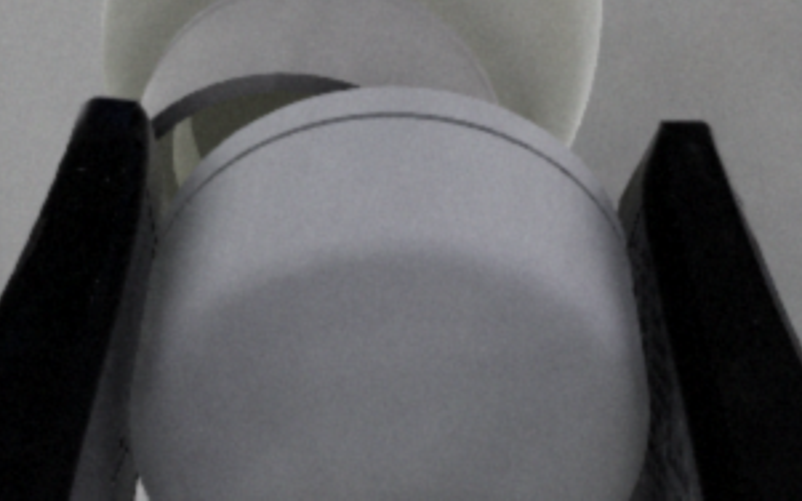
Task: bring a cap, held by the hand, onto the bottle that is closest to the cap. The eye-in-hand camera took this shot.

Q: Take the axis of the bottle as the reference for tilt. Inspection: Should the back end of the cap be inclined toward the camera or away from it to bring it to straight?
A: The back end should be inclined 5° toward the camera.
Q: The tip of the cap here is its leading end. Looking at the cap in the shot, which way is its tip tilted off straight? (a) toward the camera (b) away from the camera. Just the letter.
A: a
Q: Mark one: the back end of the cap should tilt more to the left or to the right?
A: left
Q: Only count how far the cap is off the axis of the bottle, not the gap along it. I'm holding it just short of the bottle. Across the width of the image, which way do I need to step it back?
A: To the left.
